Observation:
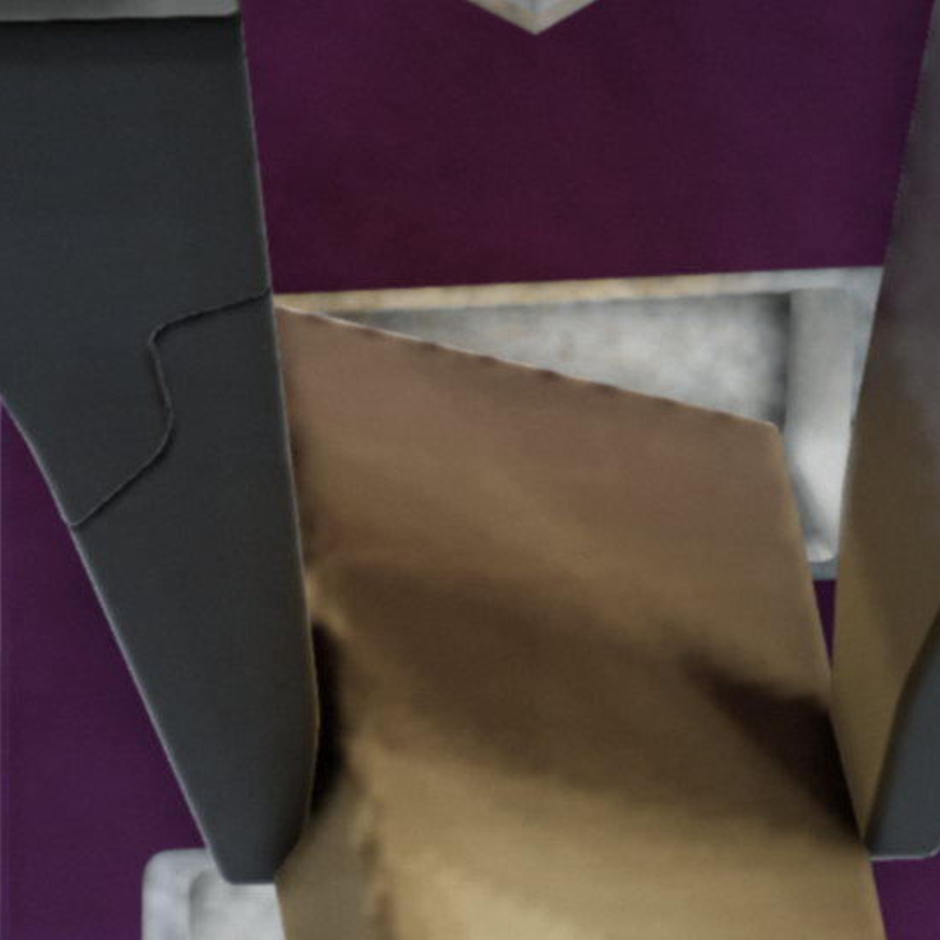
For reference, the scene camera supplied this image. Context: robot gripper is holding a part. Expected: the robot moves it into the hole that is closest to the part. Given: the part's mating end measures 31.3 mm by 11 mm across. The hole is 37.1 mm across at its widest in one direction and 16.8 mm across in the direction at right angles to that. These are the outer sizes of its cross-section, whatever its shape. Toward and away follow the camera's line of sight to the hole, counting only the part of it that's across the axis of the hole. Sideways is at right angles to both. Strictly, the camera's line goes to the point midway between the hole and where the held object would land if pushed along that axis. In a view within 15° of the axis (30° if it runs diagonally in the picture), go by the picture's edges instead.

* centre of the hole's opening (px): (523, 440)
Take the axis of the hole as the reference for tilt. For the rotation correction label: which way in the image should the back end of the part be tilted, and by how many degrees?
Right, 5.5°
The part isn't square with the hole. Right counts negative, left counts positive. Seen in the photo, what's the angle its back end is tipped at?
5.5°
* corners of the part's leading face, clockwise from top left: (263, 294), (784, 419), (707, 572), (191, 453)
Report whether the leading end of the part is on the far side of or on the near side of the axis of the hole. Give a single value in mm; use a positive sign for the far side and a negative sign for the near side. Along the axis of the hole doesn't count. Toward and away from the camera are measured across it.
-3.5
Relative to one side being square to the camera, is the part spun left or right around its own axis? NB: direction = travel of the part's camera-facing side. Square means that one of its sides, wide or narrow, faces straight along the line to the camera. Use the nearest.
right
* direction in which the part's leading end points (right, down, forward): [-0.15, -0.58, 0.80]
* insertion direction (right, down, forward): [-0.18, -0.39, 0.90]
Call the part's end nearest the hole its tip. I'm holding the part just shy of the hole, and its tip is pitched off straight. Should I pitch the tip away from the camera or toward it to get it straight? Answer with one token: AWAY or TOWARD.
AWAY
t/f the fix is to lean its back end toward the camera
true
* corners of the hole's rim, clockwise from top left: (193, 317), (856, 285), (843, 560), (190, 595)
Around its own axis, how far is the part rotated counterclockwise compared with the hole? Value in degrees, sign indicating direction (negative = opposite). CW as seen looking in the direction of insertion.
-18.5
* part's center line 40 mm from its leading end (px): (610, 902)
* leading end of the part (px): (489, 436)
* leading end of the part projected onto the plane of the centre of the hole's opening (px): (474, 401)
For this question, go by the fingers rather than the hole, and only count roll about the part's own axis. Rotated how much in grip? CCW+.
-19.3°
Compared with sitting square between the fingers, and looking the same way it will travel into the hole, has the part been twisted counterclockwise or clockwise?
clockwise
